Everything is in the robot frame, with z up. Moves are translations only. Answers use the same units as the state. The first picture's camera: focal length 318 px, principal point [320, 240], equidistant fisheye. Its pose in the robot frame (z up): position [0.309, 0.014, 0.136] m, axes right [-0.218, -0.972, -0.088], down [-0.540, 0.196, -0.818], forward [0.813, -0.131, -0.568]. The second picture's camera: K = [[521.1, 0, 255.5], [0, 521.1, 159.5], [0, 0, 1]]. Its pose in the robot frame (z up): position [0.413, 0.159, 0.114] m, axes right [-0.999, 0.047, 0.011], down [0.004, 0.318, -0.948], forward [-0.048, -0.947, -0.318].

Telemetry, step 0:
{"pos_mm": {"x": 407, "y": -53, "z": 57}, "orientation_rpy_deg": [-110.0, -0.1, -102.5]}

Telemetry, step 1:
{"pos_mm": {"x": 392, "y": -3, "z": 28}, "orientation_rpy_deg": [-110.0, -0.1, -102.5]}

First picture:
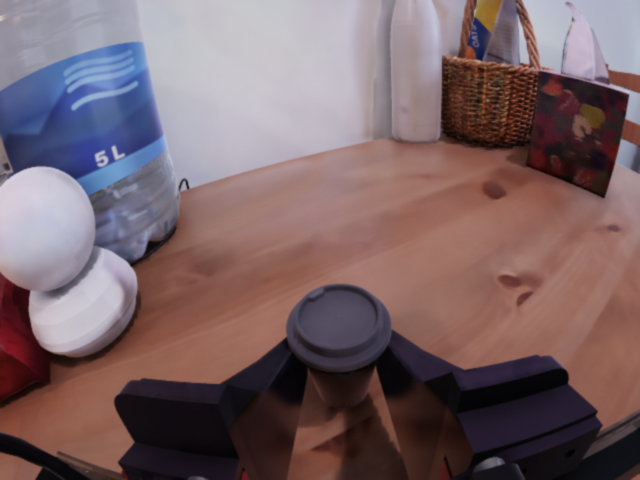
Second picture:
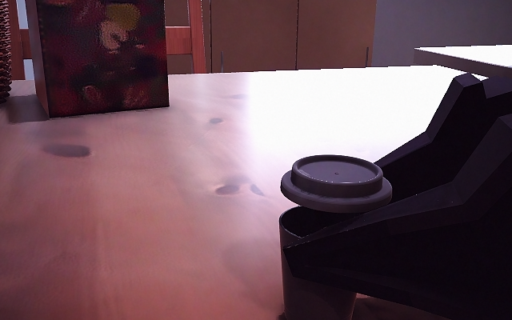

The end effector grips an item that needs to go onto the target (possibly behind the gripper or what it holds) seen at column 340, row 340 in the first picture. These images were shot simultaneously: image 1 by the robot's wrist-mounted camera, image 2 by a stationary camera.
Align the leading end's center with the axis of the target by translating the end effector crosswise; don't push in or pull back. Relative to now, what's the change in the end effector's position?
{"x": 3, "y": -1, "z": 0}
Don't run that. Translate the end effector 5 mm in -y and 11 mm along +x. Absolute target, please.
{"x": 403, "y": -8, "z": 28}
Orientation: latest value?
[-110.0, -0.1, -102.5]
